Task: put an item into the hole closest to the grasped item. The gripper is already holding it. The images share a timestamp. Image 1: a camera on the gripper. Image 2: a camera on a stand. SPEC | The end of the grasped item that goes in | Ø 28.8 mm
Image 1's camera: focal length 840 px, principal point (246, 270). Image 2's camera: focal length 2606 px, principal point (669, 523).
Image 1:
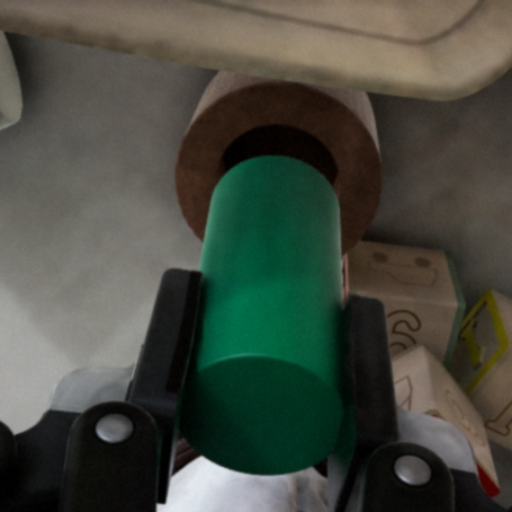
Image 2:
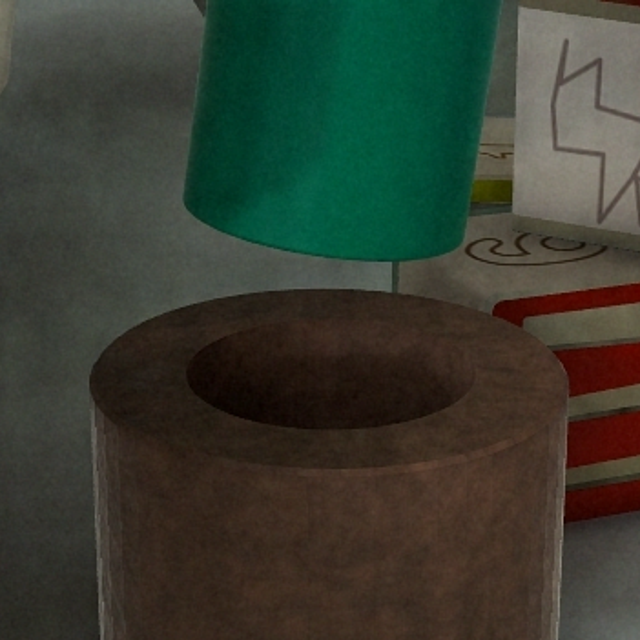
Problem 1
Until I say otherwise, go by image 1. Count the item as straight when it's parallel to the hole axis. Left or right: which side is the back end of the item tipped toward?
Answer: Right
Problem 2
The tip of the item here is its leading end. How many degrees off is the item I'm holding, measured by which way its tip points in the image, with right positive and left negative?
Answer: -2°
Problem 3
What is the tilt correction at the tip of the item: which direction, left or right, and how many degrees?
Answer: Right, 2°
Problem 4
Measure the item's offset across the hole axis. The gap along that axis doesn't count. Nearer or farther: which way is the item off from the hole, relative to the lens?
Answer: Nearer
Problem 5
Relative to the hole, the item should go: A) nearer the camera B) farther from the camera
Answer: B
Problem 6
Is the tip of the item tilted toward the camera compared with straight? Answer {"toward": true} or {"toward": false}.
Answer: {"toward": true}
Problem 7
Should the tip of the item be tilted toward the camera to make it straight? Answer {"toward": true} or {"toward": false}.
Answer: {"toward": false}
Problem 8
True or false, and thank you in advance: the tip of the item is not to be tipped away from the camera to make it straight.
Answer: False
